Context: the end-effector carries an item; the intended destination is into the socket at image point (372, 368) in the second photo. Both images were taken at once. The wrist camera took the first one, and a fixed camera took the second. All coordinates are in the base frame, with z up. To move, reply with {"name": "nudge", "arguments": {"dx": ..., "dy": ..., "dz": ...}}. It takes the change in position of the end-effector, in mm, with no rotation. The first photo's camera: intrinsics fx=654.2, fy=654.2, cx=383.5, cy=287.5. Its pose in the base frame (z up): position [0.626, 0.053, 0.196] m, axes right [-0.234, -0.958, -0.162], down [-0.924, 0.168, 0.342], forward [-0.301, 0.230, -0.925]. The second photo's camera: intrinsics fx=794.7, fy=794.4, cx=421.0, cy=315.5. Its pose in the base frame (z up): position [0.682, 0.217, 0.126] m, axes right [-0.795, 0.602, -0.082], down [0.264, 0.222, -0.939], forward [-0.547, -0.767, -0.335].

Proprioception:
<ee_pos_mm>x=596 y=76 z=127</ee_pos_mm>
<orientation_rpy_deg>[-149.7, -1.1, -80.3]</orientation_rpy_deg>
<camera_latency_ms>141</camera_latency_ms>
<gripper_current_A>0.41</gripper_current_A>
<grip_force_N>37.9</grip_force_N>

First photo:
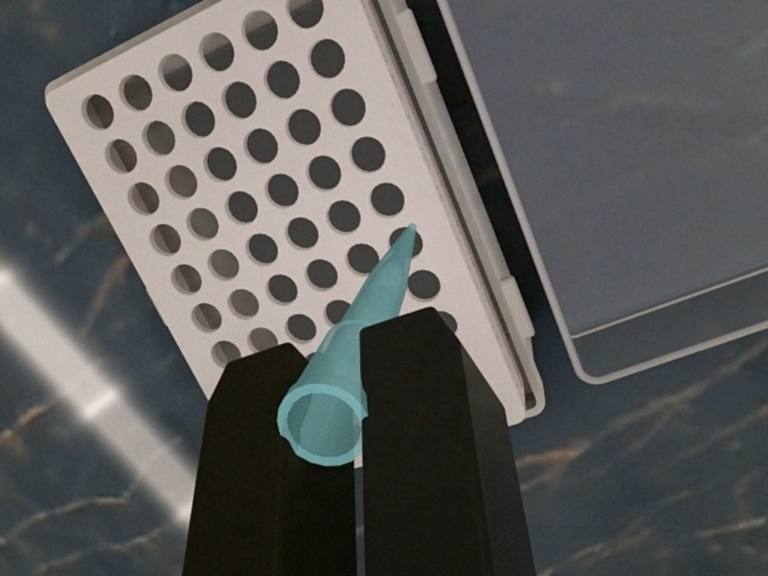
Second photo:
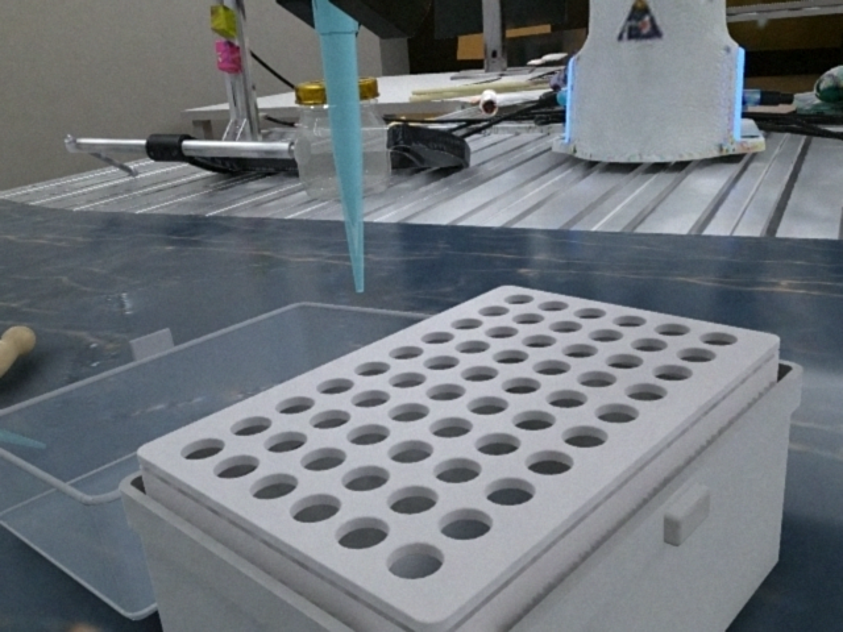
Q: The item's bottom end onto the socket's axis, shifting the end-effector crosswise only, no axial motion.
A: {"name": "nudge", "arguments": {"dx": 3, "dy": 7, "dz": 0}}

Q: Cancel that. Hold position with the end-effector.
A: {"name": "nudge", "arguments": {"dx": 0, "dy": 0, "dz": 0}}
